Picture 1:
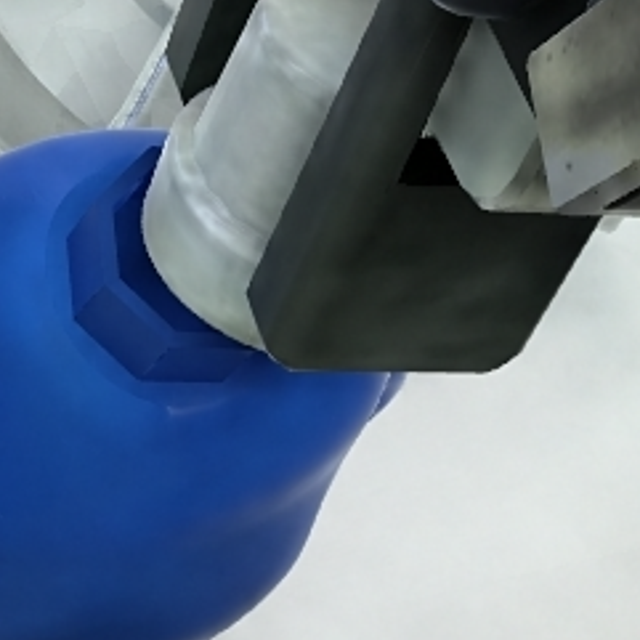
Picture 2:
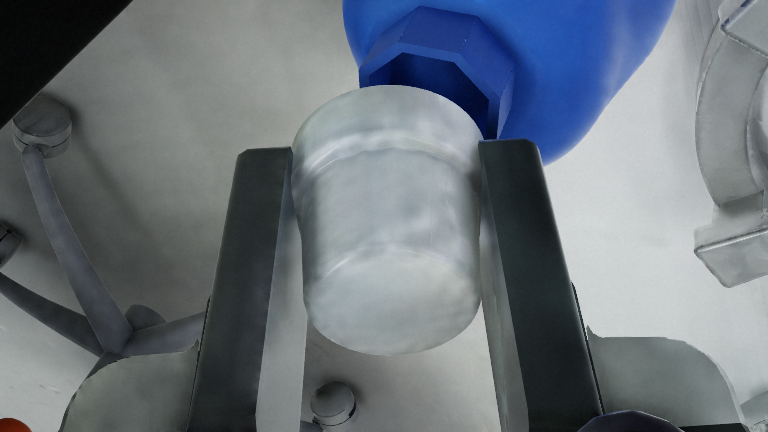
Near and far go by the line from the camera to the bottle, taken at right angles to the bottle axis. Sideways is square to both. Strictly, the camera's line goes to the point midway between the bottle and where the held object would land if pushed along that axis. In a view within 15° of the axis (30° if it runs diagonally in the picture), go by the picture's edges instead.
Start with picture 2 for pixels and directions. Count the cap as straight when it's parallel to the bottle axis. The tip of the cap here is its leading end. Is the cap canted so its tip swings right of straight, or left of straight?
Left
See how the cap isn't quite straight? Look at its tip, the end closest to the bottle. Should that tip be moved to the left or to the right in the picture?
Right
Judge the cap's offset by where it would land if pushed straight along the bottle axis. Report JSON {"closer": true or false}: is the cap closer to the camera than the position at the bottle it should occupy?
{"closer": false}
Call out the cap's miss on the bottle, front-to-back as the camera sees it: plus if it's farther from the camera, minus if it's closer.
+5.4 mm
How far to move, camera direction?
5.4 mm toward the camera.
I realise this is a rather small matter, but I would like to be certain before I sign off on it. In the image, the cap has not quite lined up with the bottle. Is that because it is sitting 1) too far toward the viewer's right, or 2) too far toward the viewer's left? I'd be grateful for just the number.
2
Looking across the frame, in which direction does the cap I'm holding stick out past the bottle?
To the left.
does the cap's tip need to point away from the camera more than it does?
no
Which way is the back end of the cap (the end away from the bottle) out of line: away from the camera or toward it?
Toward it
